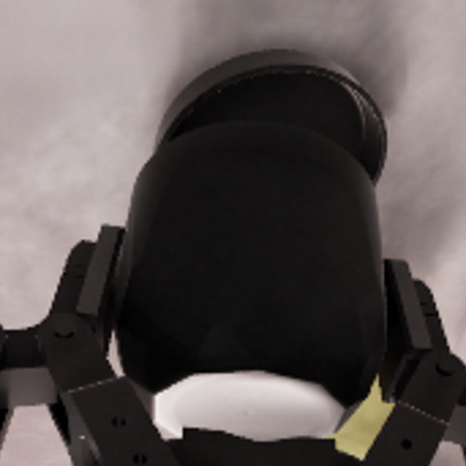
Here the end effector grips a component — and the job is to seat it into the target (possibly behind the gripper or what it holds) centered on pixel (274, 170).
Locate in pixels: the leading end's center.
[253, 217]
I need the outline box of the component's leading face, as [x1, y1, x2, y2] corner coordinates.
[132, 119, 376, 291]
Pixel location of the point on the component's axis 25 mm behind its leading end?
[251, 281]
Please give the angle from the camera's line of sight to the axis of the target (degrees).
41
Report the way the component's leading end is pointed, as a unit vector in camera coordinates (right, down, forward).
[0.00, -0.59, 0.81]
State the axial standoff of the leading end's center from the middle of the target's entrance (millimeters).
25.0
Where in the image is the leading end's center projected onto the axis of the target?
[293, 219]
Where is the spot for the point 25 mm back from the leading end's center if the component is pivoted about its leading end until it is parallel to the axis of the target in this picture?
[272, 276]
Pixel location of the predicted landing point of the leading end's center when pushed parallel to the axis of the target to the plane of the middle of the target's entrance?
[238, 167]
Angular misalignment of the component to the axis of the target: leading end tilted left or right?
Right
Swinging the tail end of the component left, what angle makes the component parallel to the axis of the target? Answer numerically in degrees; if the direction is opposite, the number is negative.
-14
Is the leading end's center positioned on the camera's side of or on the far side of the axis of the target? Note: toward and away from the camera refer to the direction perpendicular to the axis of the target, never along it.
Camera's side
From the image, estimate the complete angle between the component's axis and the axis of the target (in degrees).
14
